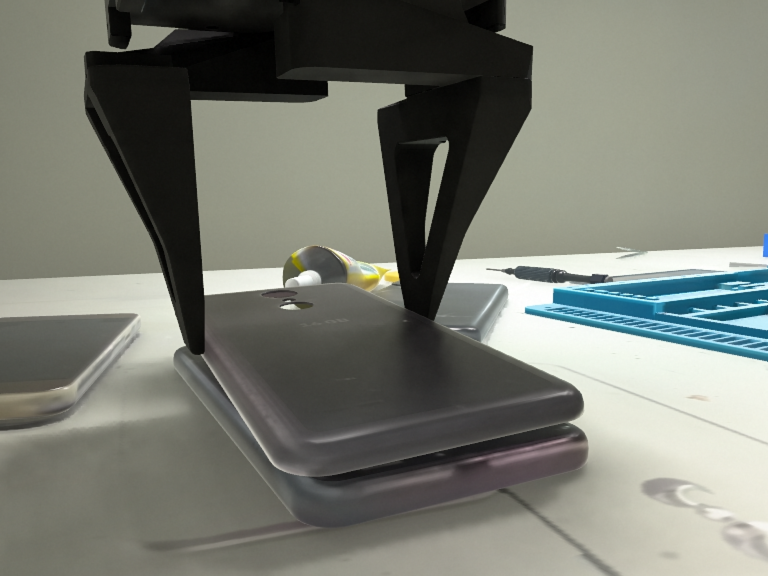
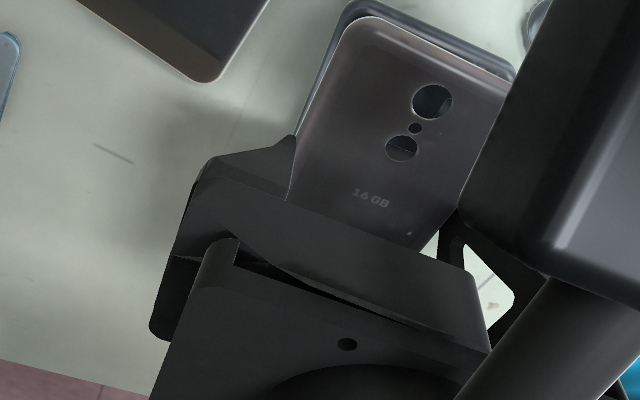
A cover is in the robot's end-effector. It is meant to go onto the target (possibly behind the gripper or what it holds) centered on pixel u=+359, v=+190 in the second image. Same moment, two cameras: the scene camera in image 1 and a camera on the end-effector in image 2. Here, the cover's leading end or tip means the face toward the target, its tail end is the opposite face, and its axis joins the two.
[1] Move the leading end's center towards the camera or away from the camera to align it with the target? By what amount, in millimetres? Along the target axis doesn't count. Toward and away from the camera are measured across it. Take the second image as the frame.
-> towards, 0.4 mm
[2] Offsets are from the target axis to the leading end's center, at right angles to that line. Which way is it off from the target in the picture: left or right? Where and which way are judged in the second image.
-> Left
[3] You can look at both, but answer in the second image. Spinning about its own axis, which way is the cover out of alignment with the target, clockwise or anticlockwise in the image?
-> It's out clockwise.
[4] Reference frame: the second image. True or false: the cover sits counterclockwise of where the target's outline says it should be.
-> False.
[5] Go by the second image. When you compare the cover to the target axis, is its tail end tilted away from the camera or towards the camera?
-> away
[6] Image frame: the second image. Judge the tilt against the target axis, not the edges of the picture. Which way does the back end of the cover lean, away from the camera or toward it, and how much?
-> Away from the camera, 3 degrees.
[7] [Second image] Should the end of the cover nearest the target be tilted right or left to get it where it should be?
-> left
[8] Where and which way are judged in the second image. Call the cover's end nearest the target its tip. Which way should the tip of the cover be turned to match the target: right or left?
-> Left
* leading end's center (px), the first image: (331, 348)
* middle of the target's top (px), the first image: (332, 377)
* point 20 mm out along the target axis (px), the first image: (331, 311)
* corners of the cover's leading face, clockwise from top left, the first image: (171, 309), (349, 290), (603, 413), (287, 487)
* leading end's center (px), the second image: (357, 204)
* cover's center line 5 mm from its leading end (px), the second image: (357, 212)
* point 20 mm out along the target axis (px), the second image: (360, 219)
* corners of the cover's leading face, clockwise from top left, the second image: (355, 5), (546, 96), (359, 321), (230, 277)
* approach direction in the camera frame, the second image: [0.04, -0.60, 0.80]
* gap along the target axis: 9.2 mm
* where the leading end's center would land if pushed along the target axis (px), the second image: (357, 191)
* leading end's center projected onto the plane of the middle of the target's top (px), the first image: (332, 378)
